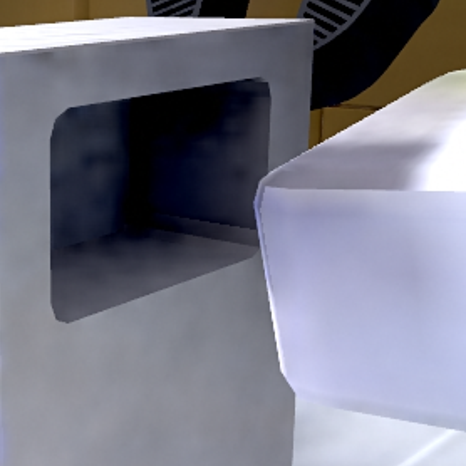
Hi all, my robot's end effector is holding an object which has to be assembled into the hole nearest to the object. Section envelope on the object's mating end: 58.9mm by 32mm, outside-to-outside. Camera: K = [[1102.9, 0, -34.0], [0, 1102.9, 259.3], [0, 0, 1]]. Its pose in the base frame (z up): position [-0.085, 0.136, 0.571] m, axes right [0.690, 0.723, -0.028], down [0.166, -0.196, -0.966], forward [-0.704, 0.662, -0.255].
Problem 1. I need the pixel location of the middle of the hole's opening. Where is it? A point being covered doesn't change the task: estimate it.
[170, 191]
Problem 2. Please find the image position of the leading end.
[357, 222]
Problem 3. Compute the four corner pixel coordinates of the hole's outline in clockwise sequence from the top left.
[48, 111], [272, 74], [264, 253], [51, 329]
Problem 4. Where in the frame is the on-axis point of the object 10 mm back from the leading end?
[423, 224]
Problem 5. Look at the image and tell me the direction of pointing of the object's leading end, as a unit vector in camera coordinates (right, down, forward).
[-0.66, -0.06, 0.75]
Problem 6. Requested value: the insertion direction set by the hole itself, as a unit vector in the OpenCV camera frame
[-0.69, -0.17, 0.70]
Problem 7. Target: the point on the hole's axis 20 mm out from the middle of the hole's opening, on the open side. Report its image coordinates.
[276, 207]
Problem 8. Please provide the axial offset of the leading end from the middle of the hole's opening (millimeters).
33.4 mm
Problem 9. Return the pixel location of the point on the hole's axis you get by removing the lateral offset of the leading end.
[357, 219]
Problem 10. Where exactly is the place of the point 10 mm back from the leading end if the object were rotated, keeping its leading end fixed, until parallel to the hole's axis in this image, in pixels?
[424, 232]
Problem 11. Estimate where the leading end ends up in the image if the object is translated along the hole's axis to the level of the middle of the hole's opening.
[170, 193]
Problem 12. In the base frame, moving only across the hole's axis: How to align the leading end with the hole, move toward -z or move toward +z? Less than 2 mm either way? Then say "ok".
ok
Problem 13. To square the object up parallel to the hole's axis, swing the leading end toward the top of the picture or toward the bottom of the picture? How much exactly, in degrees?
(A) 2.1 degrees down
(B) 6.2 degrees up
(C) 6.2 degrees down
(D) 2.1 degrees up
B
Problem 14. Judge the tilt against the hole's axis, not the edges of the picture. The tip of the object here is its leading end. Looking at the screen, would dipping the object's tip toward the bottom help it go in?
No
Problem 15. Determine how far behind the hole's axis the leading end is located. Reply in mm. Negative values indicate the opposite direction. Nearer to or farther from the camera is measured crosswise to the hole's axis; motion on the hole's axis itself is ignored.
+0.1
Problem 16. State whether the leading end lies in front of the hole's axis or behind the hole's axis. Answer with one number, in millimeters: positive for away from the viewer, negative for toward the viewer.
+0.1
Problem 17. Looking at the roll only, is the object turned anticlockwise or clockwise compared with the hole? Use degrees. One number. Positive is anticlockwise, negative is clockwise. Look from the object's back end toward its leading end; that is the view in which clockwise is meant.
+9.7
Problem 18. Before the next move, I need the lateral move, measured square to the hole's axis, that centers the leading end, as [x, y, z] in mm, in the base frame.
[0.0, 0.0, 0.4]
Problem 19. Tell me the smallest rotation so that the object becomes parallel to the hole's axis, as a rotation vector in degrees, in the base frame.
[0, 7, 2]
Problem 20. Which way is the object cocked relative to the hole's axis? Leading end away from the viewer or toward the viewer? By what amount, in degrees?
Away, 3.5 degrees
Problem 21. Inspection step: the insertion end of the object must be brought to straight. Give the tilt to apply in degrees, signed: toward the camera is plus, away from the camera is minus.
3.5°
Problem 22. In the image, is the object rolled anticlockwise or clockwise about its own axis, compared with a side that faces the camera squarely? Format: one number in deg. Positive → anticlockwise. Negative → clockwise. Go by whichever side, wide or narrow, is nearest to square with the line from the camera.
+20.7
